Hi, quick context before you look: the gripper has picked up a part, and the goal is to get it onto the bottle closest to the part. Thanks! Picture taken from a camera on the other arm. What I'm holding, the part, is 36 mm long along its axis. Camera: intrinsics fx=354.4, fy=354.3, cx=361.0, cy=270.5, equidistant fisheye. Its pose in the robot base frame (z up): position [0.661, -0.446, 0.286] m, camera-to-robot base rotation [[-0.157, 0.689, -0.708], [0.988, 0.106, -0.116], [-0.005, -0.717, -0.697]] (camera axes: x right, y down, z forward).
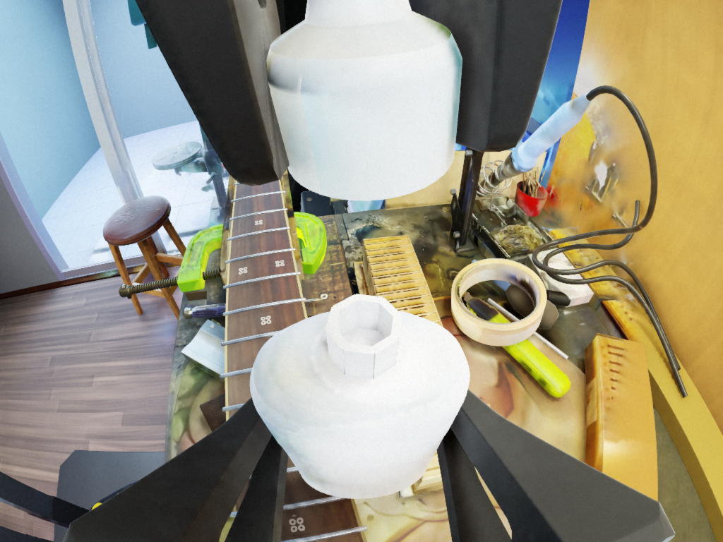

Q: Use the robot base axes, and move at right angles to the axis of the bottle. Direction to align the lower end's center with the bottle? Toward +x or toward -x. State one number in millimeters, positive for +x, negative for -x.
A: -2.1

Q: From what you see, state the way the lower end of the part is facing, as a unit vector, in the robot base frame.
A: [-0.16, 0.05, -0.99]

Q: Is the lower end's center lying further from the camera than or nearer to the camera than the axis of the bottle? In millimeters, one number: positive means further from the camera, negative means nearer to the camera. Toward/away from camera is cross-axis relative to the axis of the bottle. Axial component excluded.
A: -2.2

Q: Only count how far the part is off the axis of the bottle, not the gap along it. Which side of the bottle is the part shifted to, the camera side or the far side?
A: The camera side, 2.2 mm.

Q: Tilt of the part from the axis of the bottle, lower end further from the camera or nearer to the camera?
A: further

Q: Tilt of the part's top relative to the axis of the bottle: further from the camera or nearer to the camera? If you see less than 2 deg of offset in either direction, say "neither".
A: nearer

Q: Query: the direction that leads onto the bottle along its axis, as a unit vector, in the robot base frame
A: [0.00, 0.00, -1.00]
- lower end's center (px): (369, 145)
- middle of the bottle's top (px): (364, 322)
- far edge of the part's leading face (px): (368, 108)
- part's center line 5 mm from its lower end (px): (365, 99)
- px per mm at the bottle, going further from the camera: 5.0
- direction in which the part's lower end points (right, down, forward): [0.08, 0.60, 0.80]
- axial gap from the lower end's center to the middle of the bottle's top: 30.4 mm
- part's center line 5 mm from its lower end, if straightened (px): (369, 96)
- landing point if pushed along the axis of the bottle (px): (367, 333)
